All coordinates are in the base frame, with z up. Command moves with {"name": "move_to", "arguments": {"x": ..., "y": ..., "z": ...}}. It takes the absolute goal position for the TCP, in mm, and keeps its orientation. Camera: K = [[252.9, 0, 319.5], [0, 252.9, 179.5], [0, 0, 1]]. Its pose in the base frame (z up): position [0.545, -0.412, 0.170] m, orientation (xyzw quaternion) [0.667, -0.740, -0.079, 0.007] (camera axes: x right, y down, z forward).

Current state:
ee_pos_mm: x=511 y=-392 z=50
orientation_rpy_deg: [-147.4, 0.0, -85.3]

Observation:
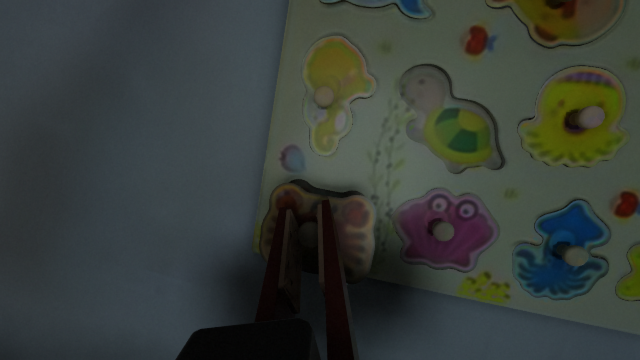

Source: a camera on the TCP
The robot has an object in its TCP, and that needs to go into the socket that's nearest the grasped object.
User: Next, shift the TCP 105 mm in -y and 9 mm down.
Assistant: {"name": "move_to", "arguments": {"x": 511, "y": -497, "z": 41}}

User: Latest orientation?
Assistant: [-147.4, 0.0, -85.3]
